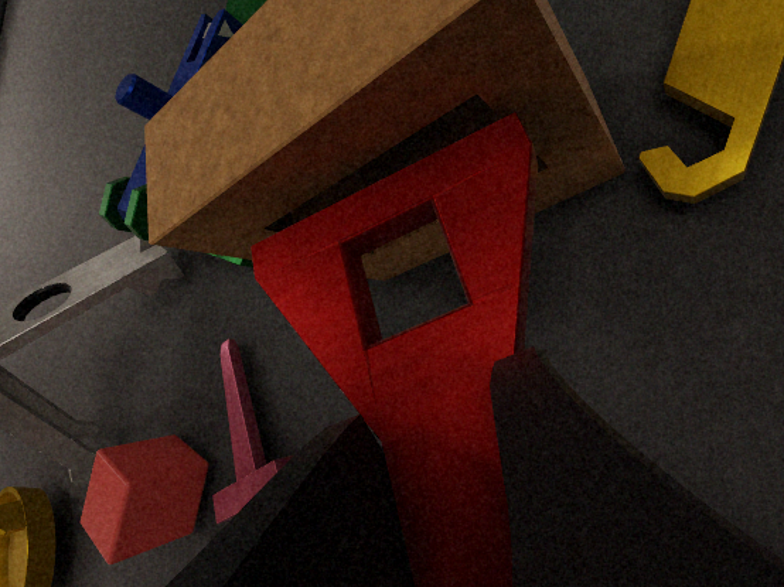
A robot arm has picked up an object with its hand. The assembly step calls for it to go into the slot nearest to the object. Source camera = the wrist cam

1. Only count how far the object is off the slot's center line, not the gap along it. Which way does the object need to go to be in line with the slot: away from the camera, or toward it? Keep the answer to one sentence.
It needs to go away from the camera.
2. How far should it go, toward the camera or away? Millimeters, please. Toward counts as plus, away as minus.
-5.0 mm
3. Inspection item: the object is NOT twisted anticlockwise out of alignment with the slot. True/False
True
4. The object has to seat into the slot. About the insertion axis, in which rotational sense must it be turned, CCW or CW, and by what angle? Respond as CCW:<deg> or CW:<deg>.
CCW:15
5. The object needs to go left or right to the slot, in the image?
Left
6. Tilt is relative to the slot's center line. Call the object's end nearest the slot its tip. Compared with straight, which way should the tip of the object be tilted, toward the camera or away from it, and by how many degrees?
Toward the camera, 9°
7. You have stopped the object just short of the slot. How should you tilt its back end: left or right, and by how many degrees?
Left, 3°
